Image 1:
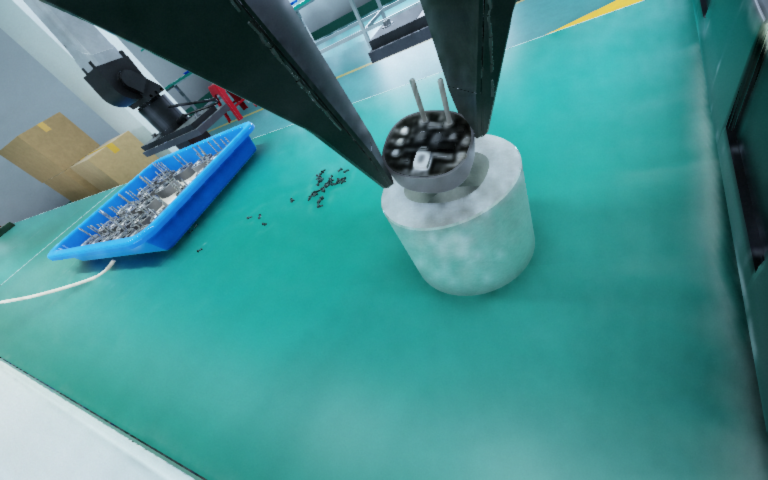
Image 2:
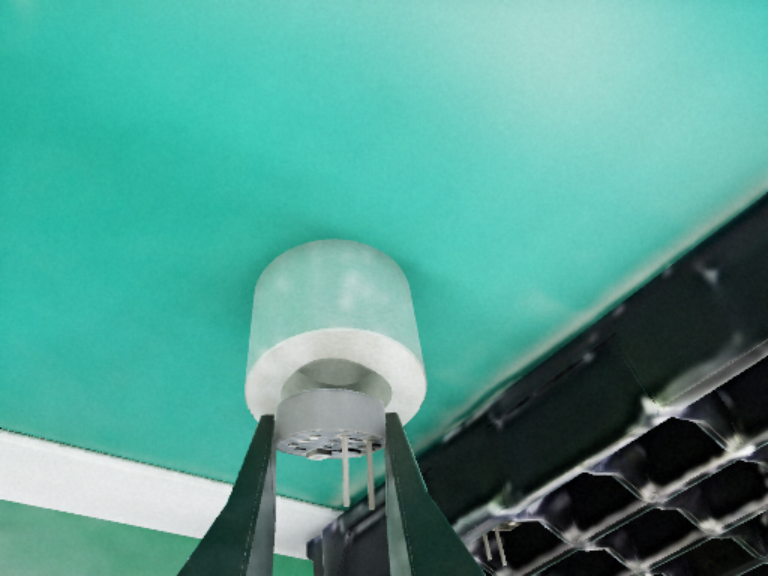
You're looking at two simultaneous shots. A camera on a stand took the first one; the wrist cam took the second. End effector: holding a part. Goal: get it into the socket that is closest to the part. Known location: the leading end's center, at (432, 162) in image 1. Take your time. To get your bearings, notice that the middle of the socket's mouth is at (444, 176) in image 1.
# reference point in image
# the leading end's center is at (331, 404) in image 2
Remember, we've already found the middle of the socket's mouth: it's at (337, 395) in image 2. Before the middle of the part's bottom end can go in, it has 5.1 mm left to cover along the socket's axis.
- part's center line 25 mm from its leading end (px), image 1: (413, 106)
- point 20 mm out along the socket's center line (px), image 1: (424, 122)
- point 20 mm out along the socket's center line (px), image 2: (339, 460)
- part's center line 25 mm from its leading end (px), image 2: (333, 508)
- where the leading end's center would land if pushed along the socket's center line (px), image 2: (330, 388)
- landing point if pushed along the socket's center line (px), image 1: (437, 174)

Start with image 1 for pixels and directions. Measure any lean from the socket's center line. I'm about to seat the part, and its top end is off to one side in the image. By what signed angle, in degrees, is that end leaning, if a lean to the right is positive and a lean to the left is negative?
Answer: 2°

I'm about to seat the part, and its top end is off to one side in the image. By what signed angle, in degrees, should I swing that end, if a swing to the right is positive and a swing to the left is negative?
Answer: -2°

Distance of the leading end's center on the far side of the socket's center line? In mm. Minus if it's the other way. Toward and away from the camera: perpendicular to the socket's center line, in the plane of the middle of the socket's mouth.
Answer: 2

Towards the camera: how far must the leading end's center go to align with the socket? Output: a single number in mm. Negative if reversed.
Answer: 2

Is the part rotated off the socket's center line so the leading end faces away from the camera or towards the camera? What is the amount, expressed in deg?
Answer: away, 21 deg

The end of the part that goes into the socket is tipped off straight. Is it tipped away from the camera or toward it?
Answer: away

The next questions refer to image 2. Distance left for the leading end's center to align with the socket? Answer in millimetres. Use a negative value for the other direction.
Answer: -2

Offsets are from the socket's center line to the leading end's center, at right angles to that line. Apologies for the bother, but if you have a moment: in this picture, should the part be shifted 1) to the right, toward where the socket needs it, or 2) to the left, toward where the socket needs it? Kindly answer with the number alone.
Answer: 1
